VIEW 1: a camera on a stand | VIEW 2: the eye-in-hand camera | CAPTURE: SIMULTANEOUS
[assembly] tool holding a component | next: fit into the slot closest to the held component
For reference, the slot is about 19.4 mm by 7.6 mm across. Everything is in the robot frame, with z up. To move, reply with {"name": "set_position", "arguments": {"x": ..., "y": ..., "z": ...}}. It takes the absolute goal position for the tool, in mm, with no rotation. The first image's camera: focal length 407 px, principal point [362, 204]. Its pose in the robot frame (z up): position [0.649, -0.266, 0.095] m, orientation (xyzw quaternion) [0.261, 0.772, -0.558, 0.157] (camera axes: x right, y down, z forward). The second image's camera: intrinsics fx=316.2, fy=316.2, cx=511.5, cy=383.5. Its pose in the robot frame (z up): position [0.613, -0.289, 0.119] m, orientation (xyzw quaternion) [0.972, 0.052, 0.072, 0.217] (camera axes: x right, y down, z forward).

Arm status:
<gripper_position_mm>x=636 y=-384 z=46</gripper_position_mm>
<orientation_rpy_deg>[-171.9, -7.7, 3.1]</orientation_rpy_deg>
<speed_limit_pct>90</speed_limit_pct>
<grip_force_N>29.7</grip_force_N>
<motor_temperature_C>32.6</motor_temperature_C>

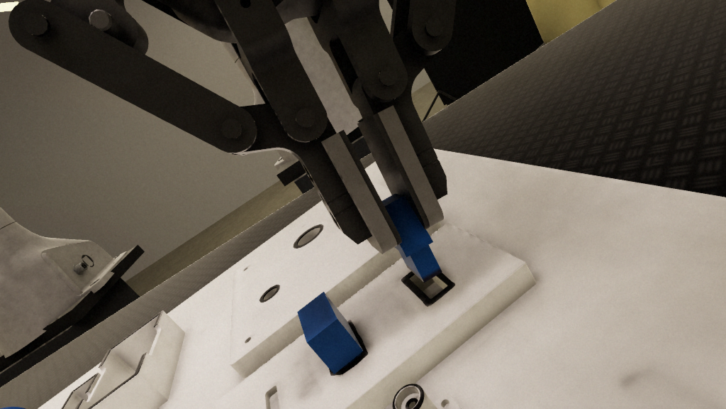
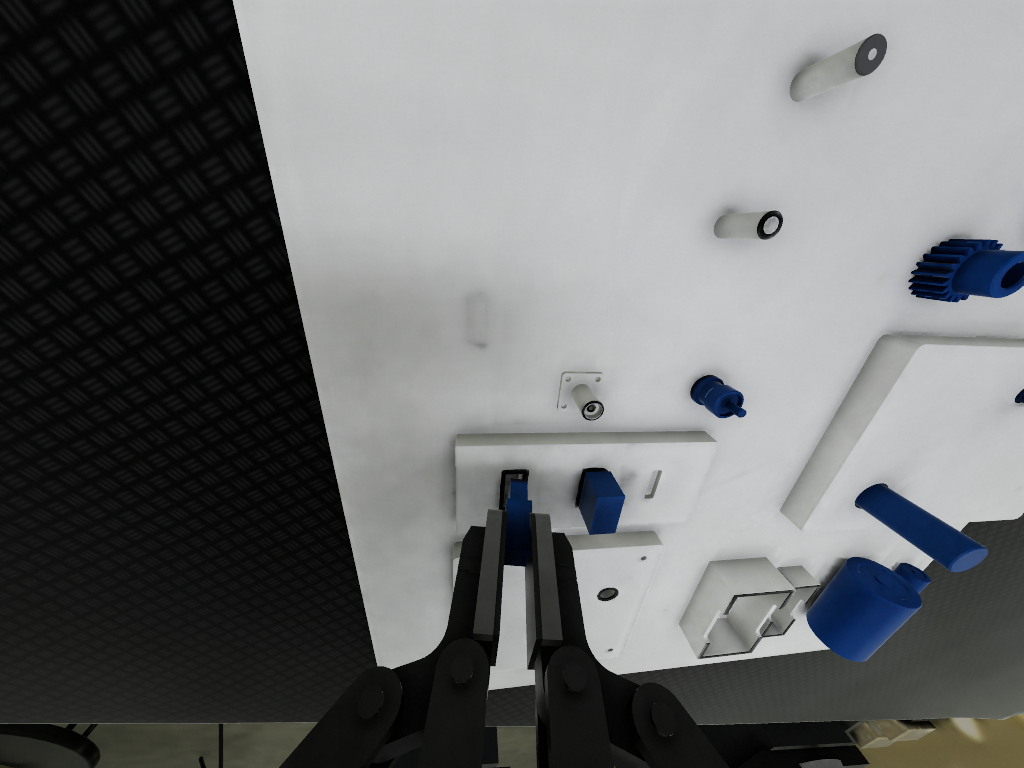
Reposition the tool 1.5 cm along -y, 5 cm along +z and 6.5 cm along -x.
{"name": "set_position", "arguments": {"x": 571, "y": -399, "z": 96}}
